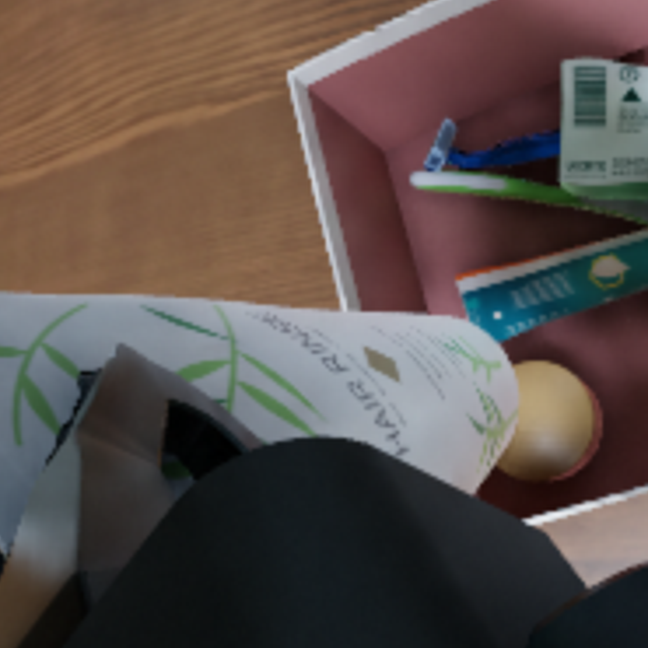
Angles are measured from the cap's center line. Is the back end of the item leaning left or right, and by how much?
Right, 6°

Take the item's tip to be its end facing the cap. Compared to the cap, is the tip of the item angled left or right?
Left.

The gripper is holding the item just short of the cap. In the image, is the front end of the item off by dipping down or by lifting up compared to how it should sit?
up

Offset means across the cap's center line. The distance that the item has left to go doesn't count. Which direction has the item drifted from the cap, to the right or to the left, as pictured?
It has drifted to the left.
